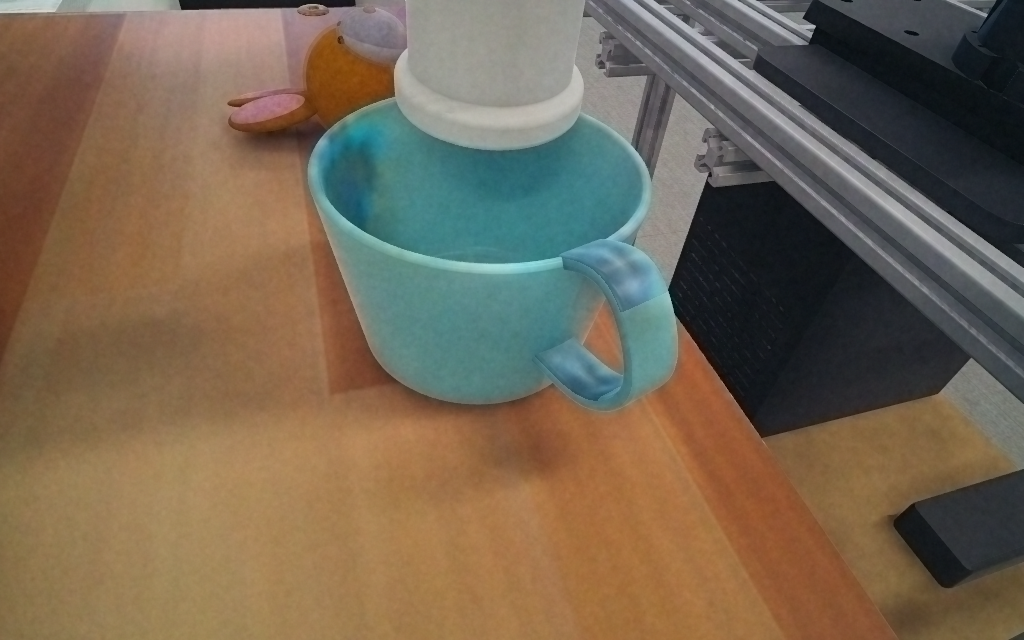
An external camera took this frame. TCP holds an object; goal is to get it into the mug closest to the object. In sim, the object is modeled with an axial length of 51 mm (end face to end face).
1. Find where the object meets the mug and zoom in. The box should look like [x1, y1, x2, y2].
[150, 0, 710, 560]
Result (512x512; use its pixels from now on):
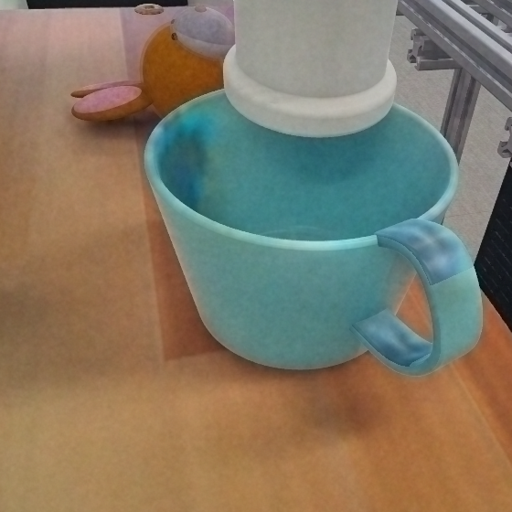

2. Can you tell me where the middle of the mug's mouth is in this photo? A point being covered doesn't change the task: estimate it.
[305, 147]

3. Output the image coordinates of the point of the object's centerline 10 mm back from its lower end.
[313, 34]

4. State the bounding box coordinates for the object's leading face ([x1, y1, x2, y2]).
[224, 51, 392, 140]

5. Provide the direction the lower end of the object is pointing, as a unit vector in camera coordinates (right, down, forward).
[-0.09, 0.65, 0.75]

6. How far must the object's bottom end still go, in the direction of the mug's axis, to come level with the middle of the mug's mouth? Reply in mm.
11 mm

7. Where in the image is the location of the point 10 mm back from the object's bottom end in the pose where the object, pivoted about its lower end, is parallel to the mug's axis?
[312, 32]

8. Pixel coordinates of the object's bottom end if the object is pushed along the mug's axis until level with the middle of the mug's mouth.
[306, 147]

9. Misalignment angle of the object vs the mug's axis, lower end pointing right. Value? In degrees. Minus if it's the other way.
-1

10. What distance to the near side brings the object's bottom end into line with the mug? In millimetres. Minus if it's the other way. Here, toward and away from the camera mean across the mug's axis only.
0

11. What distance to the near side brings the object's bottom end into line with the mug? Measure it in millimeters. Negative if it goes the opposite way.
0

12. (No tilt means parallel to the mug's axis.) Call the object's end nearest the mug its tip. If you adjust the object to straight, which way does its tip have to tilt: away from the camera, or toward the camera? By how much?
Toward the camera, 5 degrees

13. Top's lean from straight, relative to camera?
5° toward the camera.

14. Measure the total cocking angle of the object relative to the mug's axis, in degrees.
5 deg
